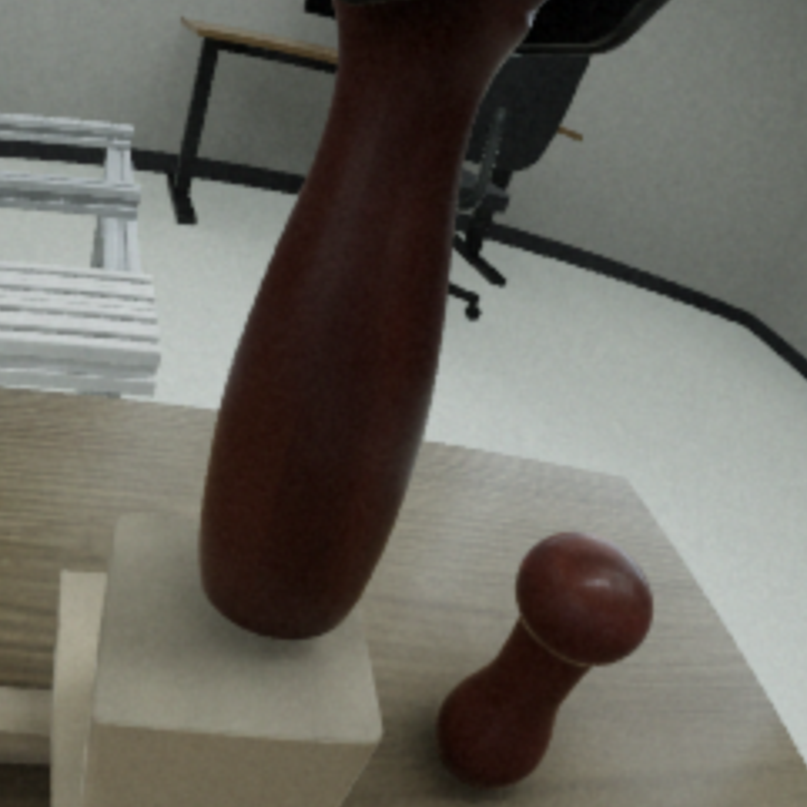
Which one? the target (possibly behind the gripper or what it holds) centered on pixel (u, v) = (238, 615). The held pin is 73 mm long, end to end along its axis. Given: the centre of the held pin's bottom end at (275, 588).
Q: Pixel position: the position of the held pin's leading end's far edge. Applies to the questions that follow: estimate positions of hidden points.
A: (289, 543)
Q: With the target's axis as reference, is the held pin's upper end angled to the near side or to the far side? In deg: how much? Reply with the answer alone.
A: far side, 2°
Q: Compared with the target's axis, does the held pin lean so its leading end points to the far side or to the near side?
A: near side
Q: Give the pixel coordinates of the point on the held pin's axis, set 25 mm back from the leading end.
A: (333, 376)
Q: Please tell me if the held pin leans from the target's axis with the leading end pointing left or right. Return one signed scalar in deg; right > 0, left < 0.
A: 2
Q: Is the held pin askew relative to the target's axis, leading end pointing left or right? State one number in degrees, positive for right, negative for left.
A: 2
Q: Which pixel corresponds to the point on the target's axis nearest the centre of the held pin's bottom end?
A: (242, 603)
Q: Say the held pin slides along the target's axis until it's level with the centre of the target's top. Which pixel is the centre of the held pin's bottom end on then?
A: (271, 600)
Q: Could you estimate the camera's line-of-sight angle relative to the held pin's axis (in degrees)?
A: 51°
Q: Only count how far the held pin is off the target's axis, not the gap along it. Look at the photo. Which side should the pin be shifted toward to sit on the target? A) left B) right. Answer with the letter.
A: A
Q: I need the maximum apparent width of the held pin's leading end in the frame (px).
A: 158 px
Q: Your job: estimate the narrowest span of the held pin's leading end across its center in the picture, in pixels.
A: 101 px
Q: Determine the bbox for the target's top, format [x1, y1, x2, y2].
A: [91, 506, 388, 747]
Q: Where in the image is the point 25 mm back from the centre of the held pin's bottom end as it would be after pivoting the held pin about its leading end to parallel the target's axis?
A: (344, 383)
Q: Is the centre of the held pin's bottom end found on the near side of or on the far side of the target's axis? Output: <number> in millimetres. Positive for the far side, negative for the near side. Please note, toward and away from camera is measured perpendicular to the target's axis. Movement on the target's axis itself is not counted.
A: 4
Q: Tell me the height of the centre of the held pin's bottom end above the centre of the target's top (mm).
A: 2 mm
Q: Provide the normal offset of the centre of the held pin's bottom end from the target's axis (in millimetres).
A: 5 mm
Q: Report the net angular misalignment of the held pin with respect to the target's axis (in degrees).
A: 3°
